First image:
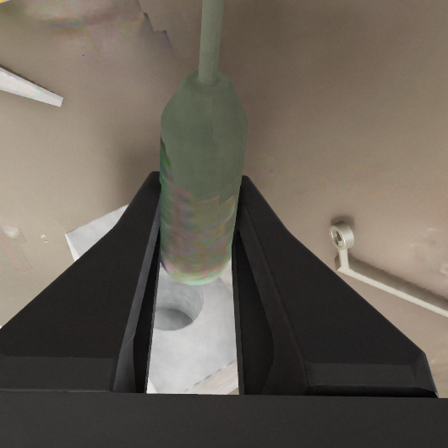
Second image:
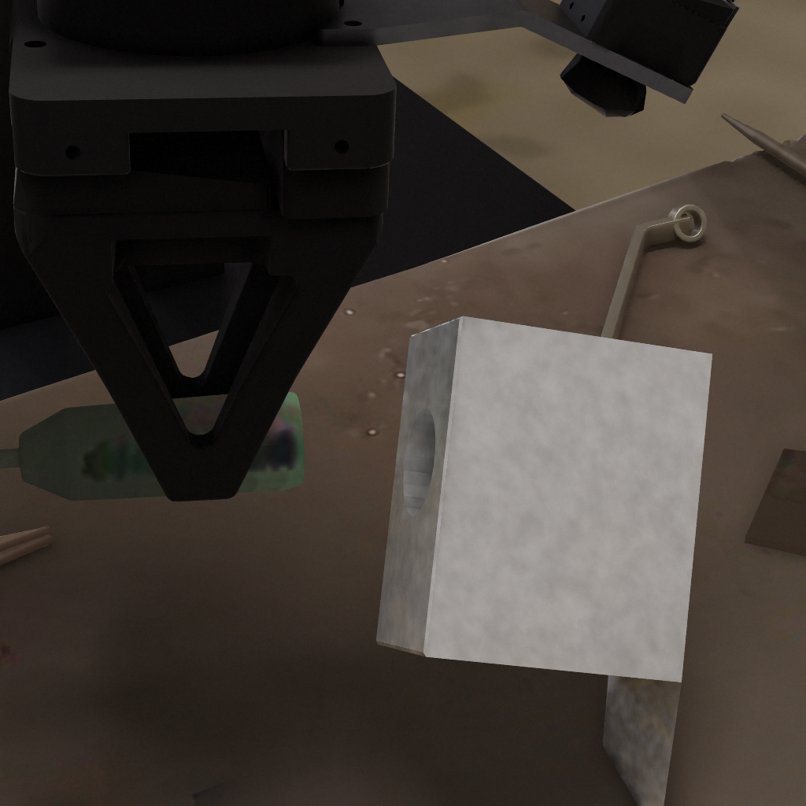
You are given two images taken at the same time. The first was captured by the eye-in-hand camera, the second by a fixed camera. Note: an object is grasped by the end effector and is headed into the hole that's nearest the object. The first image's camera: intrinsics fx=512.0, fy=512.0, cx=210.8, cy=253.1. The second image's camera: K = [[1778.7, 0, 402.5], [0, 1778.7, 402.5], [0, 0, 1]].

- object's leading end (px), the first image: [194, 259]
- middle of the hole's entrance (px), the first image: [169, 297]
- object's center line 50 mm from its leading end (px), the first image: [204, 118]
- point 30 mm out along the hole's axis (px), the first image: [169, 257]
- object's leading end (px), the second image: [299, 439]
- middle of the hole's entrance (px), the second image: [418, 461]
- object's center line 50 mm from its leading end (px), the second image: [66, 454]
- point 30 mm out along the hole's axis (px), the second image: [284, 444]
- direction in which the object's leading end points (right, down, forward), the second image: [0.99, -0.06, 0.16]
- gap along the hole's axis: 25.4 mm
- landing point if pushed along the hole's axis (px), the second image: [410, 453]
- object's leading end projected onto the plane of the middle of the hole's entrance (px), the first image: [190, 292]

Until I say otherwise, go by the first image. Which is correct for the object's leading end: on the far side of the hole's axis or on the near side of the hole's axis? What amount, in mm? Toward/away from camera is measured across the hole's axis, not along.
far side, 2.4 mm

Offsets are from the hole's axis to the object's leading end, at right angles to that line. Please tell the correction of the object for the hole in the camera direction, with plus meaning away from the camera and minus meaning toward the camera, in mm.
-2.4 mm

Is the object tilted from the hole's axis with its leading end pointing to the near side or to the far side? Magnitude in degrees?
near side, 13°

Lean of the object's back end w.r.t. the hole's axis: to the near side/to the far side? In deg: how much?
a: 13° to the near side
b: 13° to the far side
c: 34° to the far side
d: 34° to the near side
b
